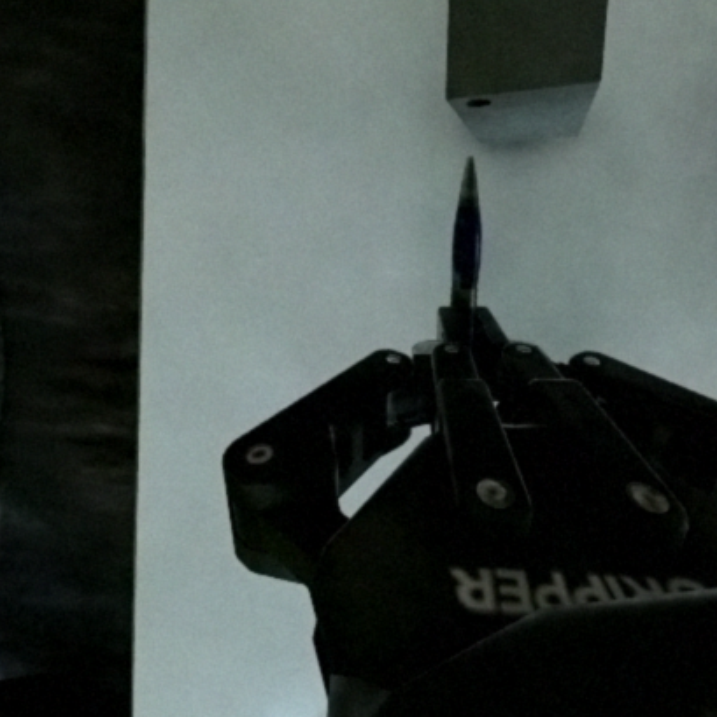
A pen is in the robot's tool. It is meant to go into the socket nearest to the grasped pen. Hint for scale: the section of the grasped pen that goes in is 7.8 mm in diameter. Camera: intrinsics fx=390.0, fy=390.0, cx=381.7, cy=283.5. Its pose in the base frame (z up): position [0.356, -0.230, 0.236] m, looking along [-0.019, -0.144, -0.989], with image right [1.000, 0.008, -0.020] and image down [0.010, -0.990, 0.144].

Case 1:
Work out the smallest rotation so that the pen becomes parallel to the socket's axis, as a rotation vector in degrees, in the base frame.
[-1, 0, 0]

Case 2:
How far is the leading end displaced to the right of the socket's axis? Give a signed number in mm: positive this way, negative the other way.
-2

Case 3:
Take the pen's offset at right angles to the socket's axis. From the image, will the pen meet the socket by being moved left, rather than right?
No

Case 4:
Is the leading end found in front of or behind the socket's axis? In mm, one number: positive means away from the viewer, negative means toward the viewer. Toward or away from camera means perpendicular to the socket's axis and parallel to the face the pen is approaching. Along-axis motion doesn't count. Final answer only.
-2

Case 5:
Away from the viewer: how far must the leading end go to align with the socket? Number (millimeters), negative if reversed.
2

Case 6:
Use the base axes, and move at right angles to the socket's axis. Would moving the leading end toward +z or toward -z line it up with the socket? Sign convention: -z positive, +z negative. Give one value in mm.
1

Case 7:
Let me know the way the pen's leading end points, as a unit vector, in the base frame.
[0.00, 1.00, 0.01]

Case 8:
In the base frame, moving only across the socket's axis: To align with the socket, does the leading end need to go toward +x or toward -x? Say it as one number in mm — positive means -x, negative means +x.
-3

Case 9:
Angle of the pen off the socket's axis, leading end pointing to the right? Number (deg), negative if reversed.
0
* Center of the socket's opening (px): (478, 103)
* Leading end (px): (470, 156)
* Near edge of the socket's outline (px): (478, 99)
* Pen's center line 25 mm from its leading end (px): (467, 222)
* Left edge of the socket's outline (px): (465, 103)
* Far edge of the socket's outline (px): (478, 106)
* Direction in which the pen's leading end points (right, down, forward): [0.01, -0.99, -0.16]
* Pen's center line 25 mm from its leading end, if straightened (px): (467, 222)
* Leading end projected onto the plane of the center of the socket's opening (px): (472, 102)
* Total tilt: 1°
